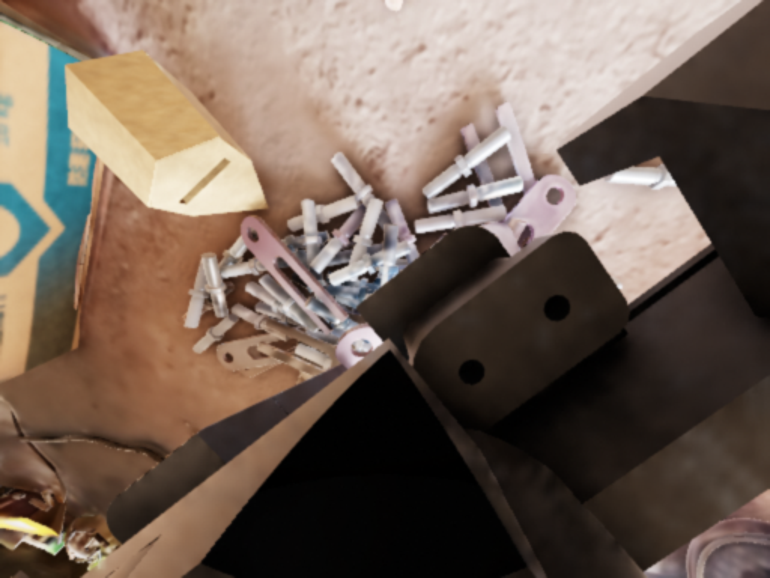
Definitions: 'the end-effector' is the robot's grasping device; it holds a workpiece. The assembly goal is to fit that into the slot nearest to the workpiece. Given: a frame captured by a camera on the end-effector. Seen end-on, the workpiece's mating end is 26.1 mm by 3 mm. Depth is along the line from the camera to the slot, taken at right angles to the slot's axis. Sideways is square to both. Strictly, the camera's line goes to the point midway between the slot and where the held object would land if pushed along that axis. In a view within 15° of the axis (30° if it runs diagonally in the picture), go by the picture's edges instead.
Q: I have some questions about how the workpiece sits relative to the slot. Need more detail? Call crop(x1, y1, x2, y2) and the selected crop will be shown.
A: crop(10, 0, 440, 430)
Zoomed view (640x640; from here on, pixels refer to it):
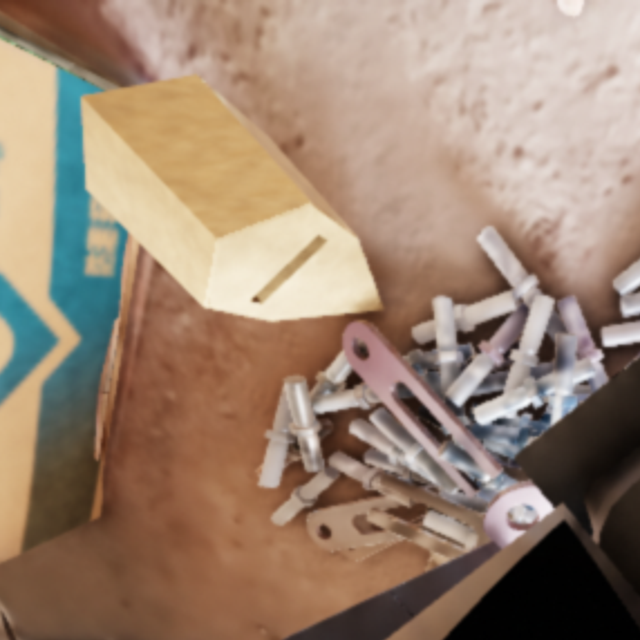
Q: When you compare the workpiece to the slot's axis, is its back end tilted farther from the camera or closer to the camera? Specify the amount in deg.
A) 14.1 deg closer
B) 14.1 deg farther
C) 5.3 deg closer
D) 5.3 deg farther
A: B
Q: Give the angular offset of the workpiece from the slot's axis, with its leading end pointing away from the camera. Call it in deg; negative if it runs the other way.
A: -14.1
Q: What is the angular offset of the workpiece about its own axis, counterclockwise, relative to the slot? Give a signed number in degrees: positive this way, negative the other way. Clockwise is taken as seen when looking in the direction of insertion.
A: 8.5
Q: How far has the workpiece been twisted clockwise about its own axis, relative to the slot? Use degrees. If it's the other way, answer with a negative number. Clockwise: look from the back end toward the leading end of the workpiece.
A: -8.5
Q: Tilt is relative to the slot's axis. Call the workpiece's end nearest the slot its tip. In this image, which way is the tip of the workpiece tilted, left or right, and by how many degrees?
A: Left, 3.4 degrees
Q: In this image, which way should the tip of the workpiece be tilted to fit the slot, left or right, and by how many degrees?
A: Right, 3.4 degrees
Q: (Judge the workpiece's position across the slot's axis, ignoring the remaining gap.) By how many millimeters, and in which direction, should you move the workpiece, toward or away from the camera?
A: 13.5 mm away from the camera
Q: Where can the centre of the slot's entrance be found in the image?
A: (289,270)
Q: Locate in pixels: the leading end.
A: (500,493)
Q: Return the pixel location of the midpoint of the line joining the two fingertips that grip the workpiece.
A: (546,518)
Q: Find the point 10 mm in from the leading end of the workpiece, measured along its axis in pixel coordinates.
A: (522,514)
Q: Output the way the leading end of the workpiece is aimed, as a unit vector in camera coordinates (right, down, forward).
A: [-0.61, -0.70, -0.38]
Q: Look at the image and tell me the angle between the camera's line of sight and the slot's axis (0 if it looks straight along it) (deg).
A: 59.1
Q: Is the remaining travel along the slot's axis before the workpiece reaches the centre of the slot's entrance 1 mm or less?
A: no
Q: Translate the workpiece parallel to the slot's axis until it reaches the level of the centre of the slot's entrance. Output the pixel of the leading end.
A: (267,243)
